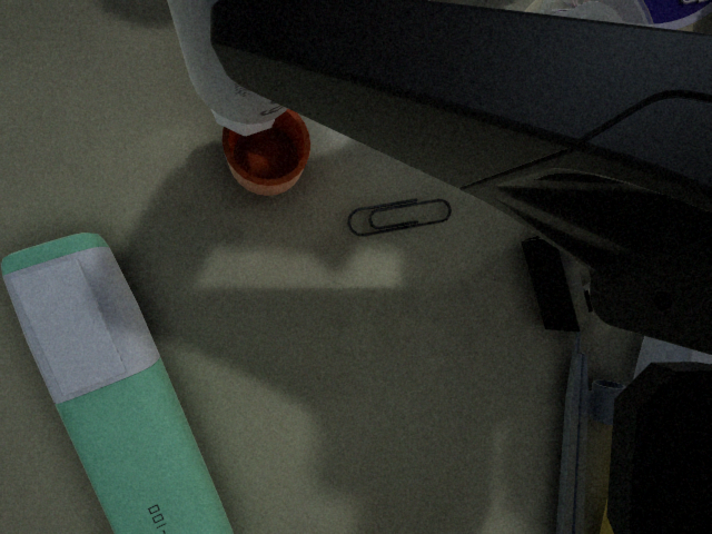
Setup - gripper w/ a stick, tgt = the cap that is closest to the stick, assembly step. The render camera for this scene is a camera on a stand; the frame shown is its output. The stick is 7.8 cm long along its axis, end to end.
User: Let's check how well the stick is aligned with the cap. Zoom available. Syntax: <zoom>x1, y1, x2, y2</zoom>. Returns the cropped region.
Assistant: <zoom>100, 0, 370, 270</zoom>
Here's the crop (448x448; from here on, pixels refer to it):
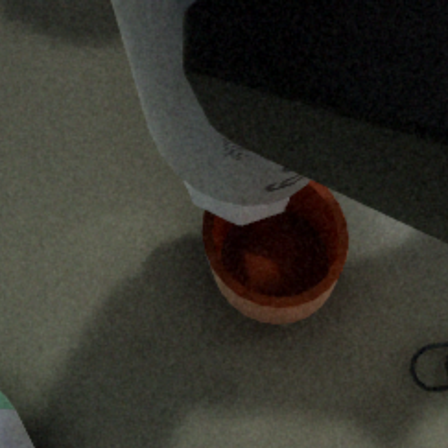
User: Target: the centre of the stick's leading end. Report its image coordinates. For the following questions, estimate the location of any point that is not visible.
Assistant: [238, 163]
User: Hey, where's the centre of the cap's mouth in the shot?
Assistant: [277, 235]
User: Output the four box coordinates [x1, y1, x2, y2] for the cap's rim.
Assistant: [212, 172, 339, 297]
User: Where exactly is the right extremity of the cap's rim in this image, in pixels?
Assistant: [339, 237]
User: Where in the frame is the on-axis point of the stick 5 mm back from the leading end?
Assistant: [239, 150]
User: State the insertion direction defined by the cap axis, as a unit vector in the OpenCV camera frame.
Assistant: [-0.23, -0.04, 0.97]
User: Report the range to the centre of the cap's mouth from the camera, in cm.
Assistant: 10.5 cm
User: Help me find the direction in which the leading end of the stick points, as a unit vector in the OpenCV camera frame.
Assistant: [-0.29, -0.07, 0.95]
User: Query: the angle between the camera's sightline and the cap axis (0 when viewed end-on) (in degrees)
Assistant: 15
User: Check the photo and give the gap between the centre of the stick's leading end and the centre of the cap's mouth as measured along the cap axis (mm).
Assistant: 5.8
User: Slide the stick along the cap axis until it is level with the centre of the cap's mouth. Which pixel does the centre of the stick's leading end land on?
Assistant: [240, 178]
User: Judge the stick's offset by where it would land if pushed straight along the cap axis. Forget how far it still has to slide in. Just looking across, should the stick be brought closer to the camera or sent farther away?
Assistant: closer
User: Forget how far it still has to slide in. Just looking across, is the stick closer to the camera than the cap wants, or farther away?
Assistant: farther away
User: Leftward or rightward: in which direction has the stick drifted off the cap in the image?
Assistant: Leftward
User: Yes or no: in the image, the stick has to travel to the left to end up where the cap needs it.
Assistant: No
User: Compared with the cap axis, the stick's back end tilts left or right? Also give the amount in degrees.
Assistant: 3° right
